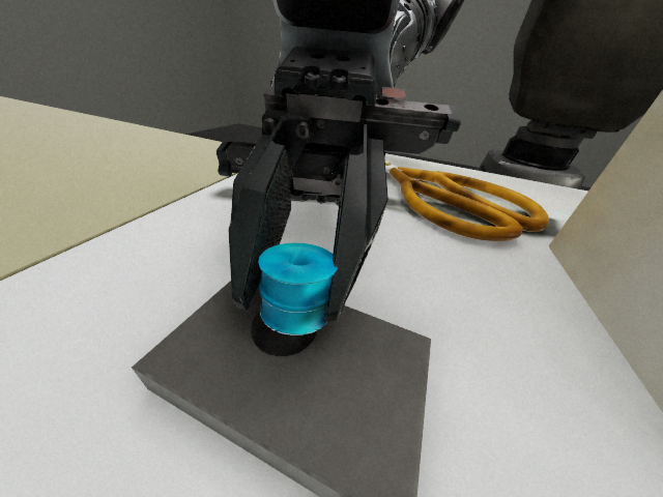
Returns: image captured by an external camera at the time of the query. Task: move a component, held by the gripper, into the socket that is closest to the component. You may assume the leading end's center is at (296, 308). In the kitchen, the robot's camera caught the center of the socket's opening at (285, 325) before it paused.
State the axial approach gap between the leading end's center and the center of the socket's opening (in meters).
0.0109 m
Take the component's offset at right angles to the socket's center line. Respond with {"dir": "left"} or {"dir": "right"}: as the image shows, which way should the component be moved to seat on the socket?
{"dir": "left"}
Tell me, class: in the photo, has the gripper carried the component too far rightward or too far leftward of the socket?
It has carried it too far rightward.
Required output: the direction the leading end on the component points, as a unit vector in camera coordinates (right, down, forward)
[-0.11, 0.89, 0.44]
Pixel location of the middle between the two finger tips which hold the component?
(290, 313)
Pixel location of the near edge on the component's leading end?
(297, 335)
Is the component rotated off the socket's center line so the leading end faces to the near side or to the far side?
near side
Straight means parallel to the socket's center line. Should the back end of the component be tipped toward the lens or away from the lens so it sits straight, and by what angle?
Toward the lens, 9°
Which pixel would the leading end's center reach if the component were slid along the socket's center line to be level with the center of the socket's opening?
(296, 330)
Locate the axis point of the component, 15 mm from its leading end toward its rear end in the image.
(299, 264)
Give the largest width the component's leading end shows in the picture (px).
72 px
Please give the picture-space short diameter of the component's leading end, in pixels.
48 px
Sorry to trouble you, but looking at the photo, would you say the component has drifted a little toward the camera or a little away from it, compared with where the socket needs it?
toward
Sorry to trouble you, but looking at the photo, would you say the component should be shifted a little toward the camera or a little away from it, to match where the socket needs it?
away
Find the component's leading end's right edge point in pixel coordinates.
(331, 307)
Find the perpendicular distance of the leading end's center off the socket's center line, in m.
0.0042 m
